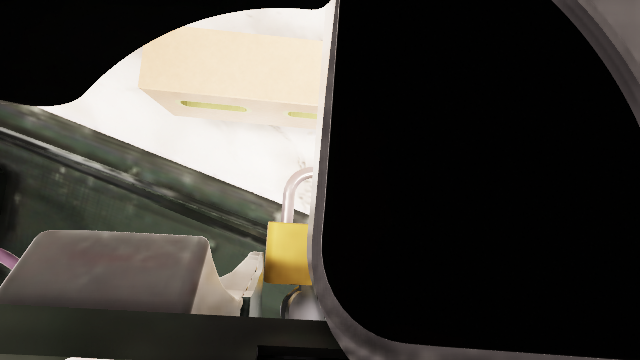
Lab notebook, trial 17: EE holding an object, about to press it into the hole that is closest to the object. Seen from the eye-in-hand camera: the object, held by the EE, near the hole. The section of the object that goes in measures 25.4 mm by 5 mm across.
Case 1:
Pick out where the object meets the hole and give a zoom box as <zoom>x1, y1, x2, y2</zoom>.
<zoom>120, 40, 440, 360</zoom>
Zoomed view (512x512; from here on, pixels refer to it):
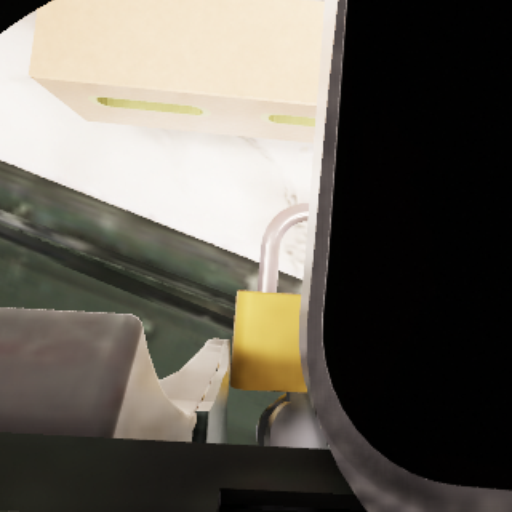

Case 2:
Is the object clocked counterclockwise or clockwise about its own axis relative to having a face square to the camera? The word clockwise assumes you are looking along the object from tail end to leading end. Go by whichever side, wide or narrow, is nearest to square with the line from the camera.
Clockwise

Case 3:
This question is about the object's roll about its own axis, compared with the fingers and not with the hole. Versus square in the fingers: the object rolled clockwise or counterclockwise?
Clockwise

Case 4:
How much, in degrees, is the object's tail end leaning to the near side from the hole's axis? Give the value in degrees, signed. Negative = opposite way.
1

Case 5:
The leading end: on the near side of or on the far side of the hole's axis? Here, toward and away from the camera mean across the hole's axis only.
Near side

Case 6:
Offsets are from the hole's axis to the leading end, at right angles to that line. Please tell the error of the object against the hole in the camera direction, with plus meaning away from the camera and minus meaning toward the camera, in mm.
-11.4 mm

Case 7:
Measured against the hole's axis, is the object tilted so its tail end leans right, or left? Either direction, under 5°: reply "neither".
neither

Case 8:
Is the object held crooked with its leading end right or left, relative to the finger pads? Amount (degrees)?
0°

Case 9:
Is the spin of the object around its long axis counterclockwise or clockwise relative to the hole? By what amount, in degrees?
Clockwise, 8°

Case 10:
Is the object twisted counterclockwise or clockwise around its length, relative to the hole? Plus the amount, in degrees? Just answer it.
Clockwise, 8°

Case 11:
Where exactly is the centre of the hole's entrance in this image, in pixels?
(319, 123)

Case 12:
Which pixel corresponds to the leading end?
(312, 202)

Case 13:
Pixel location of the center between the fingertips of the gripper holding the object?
(303, 334)

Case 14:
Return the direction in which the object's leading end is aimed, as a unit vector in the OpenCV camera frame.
[0.07, -0.99, 0.11]

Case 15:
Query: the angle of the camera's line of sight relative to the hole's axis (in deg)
75°

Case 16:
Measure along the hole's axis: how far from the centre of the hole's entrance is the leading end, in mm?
24.6 mm

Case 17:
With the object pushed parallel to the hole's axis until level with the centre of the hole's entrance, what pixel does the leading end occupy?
(320, 112)

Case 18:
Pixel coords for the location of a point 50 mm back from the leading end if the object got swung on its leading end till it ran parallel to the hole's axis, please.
(294, 394)

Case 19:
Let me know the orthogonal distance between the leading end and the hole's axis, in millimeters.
11.4 mm
